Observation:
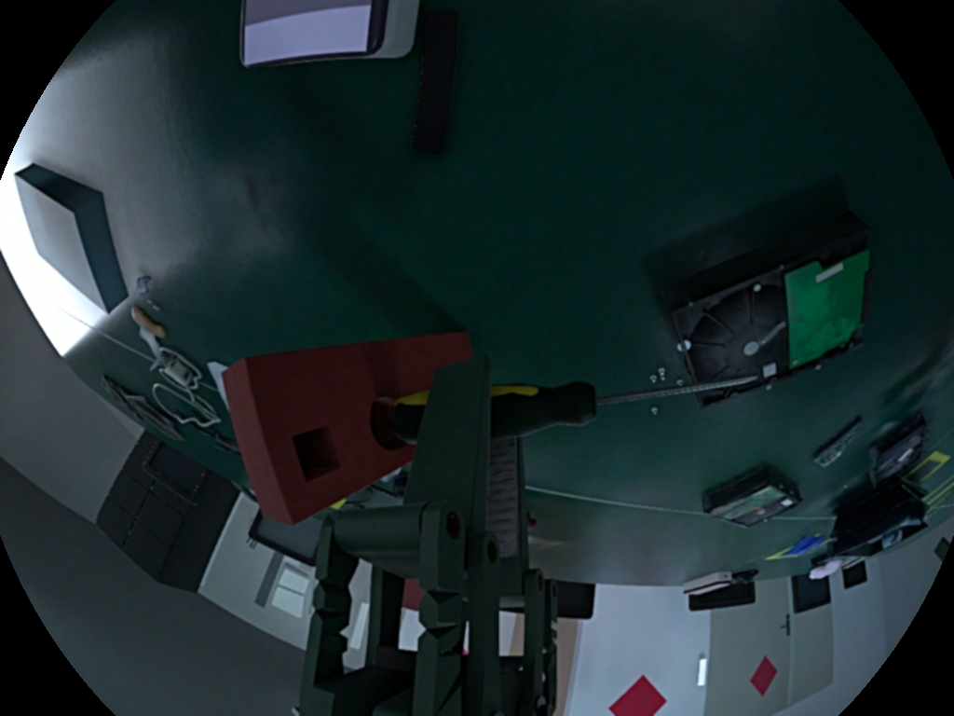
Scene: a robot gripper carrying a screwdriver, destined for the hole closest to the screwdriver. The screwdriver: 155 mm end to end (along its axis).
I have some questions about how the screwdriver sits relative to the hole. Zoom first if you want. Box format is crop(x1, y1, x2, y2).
crop(320, 250, 570, 500)
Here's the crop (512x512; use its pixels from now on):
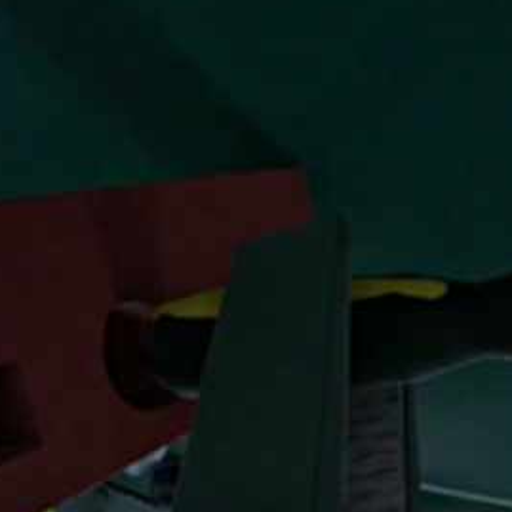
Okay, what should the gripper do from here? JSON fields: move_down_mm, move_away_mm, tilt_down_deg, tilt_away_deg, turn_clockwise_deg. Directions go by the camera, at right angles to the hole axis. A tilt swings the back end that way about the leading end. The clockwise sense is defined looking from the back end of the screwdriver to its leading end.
{"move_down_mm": 1.7, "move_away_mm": -2.4, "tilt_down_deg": -5, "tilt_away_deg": -4, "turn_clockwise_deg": 0}
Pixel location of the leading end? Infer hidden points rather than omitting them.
[152, 348]
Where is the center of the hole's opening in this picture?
[143, 357]
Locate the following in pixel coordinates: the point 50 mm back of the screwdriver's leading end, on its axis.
[349, 333]
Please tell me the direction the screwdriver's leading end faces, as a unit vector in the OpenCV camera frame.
[-0.90, 0.14, 0.42]
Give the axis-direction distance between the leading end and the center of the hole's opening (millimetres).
1.1 mm
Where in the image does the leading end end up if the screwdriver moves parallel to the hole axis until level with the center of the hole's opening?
[149, 348]
